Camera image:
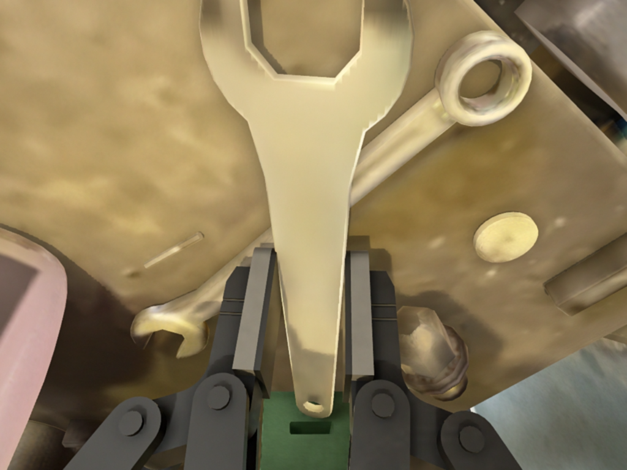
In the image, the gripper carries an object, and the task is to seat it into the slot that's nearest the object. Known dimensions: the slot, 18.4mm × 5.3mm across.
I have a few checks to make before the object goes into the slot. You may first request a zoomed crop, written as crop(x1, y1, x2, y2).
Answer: crop(250, 330, 390, 470)
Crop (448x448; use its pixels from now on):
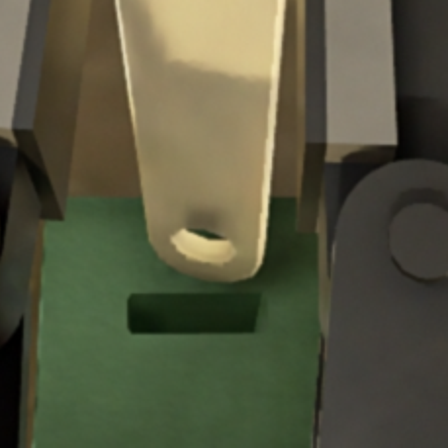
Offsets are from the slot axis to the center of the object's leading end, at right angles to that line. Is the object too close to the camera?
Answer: No.
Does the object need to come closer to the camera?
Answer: Yes.
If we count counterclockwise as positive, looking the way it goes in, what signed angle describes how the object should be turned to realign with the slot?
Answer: 14.2°
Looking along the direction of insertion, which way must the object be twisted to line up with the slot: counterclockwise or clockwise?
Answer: counterclockwise
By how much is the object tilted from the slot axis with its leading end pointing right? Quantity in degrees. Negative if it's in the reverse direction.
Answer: 4.5
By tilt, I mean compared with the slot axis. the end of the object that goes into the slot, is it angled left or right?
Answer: right
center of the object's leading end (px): [207, 271]
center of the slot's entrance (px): [197, 313]
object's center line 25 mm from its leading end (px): [204, 173]
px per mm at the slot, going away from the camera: 7.6
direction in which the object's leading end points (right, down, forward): [0.02, 0.75, 0.67]
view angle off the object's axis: 25.9 degrees
